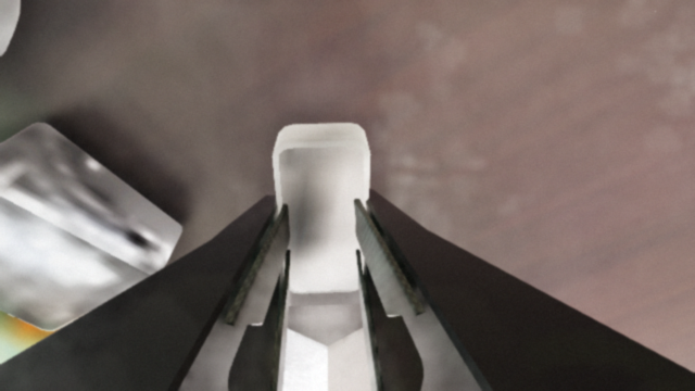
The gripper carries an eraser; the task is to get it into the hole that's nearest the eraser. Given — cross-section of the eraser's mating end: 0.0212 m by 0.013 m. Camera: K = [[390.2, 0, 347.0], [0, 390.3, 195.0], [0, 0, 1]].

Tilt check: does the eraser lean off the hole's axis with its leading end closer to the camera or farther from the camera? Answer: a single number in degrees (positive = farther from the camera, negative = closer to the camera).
-4

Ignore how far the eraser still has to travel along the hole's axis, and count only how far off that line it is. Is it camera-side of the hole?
Yes.
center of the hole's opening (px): (326, 284)
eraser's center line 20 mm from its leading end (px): (323, 216)
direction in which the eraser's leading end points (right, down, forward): [0.00, 0.88, 0.48]
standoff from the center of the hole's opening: 5.8 mm
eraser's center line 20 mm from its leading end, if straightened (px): (325, 219)
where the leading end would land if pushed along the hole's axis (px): (325, 293)
